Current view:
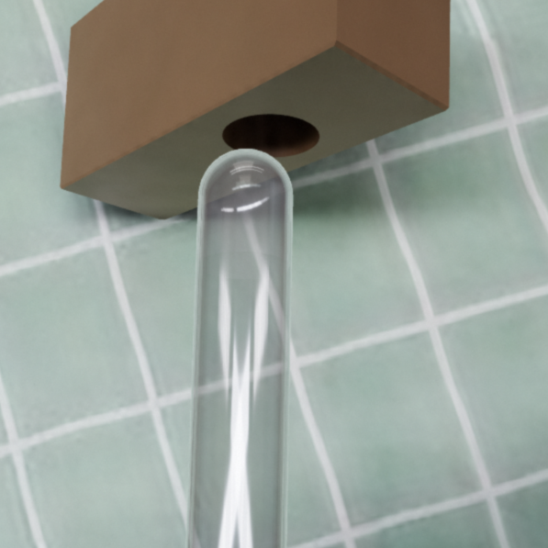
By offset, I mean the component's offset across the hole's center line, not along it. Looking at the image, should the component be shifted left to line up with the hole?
No

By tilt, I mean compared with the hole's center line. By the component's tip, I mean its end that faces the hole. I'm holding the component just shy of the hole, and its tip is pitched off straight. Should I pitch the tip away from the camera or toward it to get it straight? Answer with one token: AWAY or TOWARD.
TOWARD
